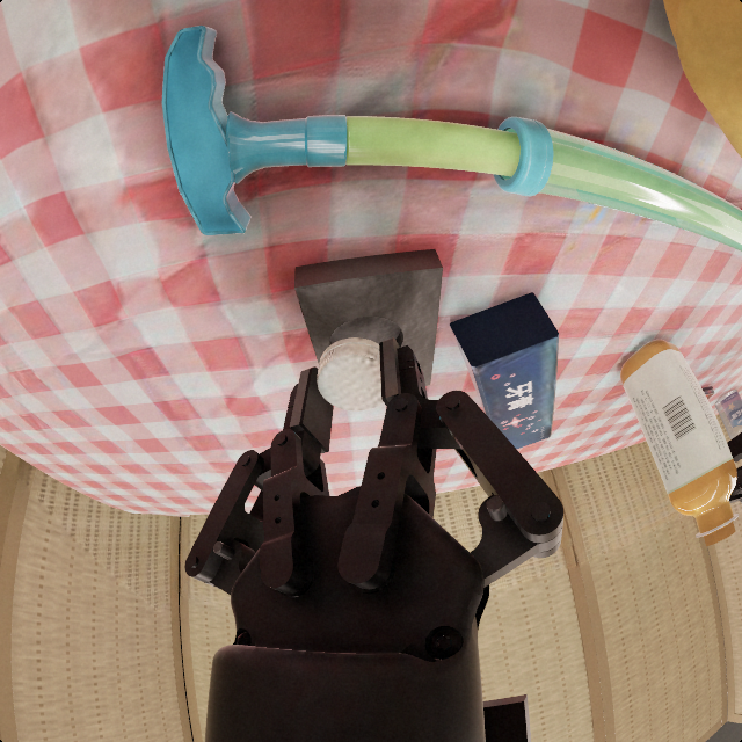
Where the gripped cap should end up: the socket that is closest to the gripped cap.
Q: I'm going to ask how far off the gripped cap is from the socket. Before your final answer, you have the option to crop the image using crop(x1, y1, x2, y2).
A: crop(270, 250, 450, 430)
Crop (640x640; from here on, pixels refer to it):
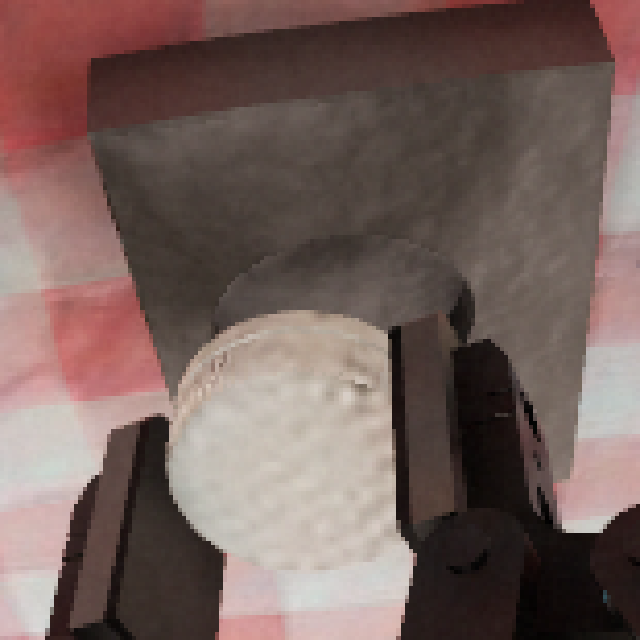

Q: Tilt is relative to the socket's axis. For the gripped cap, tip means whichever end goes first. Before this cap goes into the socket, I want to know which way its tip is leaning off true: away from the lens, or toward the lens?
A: Away from the lens

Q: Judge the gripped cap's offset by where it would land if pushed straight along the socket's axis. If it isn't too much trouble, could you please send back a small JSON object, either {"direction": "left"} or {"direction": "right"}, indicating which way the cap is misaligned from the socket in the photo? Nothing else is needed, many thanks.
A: {"direction": "left"}

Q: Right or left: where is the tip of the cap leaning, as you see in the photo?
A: right

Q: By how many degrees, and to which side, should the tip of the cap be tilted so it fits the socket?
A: 6.4° to the left

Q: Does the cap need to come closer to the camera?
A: No.

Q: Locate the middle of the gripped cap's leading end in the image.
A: (306, 416)

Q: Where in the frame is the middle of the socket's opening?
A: (342, 328)

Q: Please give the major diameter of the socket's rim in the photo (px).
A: 267 px

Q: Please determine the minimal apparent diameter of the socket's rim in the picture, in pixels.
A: 168 px

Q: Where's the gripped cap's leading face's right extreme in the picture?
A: (438, 408)

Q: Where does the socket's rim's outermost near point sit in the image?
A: (332, 237)

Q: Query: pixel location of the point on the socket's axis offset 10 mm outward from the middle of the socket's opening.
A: (350, 381)

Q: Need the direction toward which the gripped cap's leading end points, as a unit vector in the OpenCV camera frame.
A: [0.01, -0.66, 0.76]

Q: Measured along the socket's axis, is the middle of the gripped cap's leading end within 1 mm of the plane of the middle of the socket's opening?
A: No

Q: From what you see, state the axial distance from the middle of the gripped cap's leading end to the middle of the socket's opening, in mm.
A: 20.1 mm

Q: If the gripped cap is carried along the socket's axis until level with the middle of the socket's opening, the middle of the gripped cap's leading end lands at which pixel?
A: (293, 304)

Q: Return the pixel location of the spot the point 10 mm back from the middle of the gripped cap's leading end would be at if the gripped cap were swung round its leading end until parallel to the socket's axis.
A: (314, 478)
